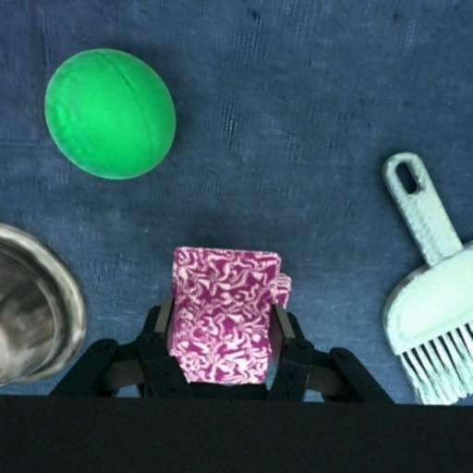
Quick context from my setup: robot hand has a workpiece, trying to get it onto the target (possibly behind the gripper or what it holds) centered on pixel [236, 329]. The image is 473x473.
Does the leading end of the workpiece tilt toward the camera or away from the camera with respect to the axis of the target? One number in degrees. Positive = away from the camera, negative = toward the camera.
2

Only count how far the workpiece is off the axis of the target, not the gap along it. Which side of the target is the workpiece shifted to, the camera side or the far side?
The camera side, 27.2 mm.

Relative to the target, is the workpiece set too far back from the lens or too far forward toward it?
Too far forward toward the lens, 27.2 mm.

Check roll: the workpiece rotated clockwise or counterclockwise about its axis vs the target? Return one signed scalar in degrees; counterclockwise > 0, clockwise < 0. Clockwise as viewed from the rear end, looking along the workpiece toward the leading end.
7

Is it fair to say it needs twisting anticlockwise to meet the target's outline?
No

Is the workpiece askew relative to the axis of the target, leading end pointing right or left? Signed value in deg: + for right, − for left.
-6

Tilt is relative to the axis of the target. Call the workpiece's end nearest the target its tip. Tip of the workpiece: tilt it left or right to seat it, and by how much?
Right by 6°

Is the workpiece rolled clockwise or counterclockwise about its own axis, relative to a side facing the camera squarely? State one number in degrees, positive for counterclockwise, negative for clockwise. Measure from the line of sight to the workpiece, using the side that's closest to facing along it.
-8

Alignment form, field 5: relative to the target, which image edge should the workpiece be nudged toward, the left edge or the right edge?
Right edge

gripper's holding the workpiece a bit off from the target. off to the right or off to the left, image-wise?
to the left
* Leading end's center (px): (221, 316)
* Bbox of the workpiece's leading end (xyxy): [170, 245, 278, 378]
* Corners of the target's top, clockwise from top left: (208, 266), (291, 284), (261, 385), (186, 370)
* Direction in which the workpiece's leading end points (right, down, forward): [-0.08, -0.29, 0.95]
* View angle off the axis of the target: 33 deg
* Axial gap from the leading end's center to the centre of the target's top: 2.86 cm
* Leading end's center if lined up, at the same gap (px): (235, 355)
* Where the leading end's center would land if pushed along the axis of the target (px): (225, 294)
